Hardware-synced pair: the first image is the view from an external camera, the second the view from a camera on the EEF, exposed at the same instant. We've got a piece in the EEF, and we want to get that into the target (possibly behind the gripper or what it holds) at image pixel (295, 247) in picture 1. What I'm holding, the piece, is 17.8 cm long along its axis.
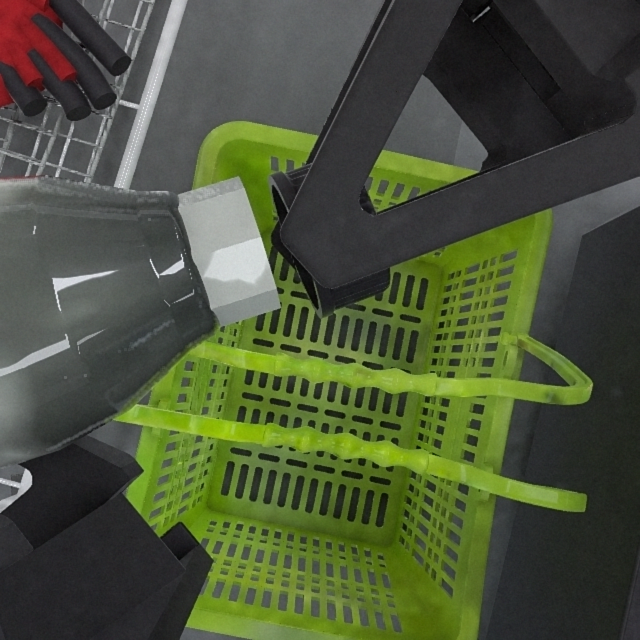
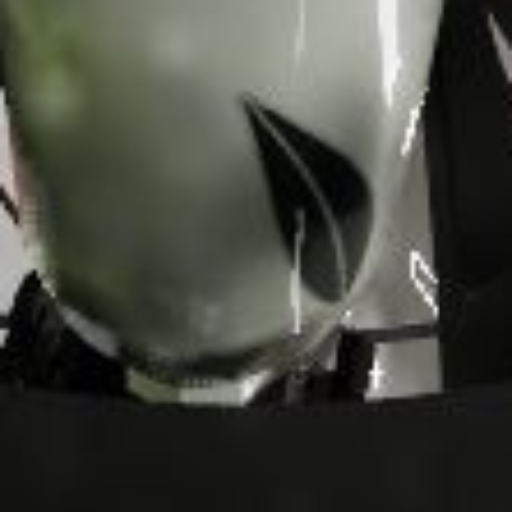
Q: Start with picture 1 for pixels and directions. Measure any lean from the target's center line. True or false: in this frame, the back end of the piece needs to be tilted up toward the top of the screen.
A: False

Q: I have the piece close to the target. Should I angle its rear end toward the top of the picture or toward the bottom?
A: Bottom

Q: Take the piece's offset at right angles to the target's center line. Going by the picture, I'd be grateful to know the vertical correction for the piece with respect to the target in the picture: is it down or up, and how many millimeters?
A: Down, 3.5 mm

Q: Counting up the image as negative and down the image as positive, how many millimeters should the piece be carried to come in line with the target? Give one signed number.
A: +3.5 mm

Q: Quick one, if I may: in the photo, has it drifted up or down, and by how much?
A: Up, 3.5 mm

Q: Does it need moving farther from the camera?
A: Yes.

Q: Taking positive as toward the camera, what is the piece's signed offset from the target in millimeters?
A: +9.9 mm
